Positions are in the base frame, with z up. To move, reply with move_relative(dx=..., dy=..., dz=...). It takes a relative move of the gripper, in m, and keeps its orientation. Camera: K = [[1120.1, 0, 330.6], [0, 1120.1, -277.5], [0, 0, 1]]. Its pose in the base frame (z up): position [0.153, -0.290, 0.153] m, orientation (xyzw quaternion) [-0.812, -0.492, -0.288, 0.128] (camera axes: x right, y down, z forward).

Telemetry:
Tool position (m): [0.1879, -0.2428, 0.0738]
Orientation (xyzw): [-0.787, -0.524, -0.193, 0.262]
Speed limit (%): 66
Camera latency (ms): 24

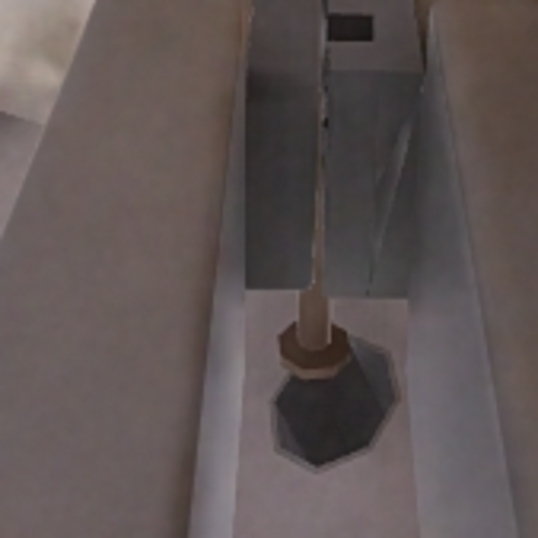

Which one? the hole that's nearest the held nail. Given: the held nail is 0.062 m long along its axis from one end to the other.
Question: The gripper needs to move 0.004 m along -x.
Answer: move_relative(dx=-0.0040, dy=0.0000, dz=0.0000)
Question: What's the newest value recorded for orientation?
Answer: [-0.787, -0.524, -0.193, 0.262]
